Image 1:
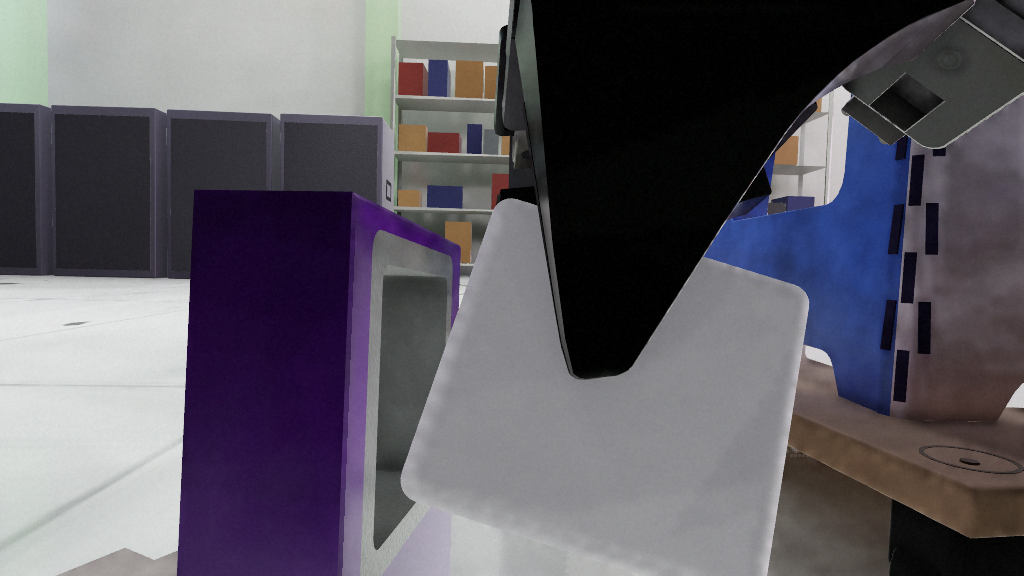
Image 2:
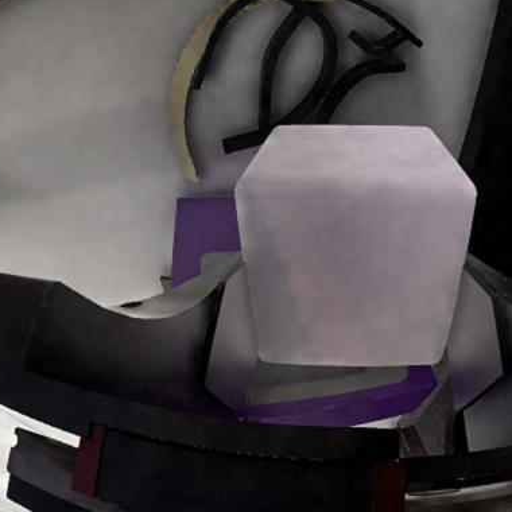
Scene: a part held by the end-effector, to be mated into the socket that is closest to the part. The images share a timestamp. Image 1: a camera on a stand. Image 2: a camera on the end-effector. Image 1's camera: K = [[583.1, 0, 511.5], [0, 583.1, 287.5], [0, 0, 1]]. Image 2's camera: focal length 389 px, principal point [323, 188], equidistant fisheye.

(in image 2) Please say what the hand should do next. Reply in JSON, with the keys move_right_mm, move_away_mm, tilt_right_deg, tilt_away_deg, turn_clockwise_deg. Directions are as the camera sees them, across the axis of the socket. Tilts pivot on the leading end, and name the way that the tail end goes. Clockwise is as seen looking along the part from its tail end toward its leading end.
{"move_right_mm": -23.8, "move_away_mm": 2.3, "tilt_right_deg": 10, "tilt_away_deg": -13, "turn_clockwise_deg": -17}
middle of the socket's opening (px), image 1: [417, 388]
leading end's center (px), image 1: [454, 357]
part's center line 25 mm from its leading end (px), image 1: [545, 386]
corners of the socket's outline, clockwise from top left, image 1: [383, 263], [447, 277], [441, 471], [372, 556]
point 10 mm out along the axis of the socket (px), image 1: [450, 389]
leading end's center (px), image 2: [350, 311]
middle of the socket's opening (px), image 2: [295, 314]
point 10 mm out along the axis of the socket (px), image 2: [297, 302]
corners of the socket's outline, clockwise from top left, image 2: [215, 263], [348, 254], [389, 367], [225, 390]
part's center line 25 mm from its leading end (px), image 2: [351, 264]
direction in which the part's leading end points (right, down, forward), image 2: [0.01, 0.92, 0.39]
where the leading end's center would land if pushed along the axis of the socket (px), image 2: [344, 329]
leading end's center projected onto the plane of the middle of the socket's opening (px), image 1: [398, 355]
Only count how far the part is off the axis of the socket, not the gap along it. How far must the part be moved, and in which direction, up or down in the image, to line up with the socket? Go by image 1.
9 mm down
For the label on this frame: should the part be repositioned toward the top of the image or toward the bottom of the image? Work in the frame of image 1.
Bottom
